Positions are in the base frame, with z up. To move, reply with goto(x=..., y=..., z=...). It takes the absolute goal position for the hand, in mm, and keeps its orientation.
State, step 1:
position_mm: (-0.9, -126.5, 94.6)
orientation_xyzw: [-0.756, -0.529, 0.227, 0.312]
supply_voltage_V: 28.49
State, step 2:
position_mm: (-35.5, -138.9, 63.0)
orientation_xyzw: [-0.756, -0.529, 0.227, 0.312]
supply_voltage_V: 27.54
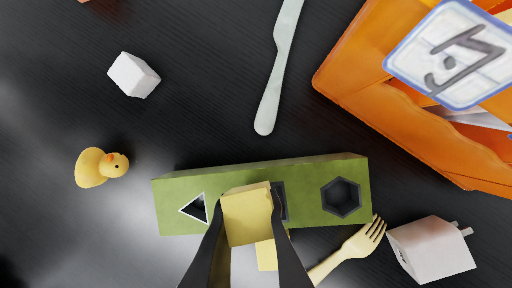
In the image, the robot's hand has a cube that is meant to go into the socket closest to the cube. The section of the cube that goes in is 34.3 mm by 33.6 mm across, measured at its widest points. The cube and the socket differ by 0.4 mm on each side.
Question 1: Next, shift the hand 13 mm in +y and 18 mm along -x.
goto(x=-53.5, y=-125.9, z=63.0)
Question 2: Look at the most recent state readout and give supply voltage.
27.54 V
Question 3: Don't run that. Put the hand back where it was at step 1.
goto(x=-0.9, y=-126.5, z=94.6)
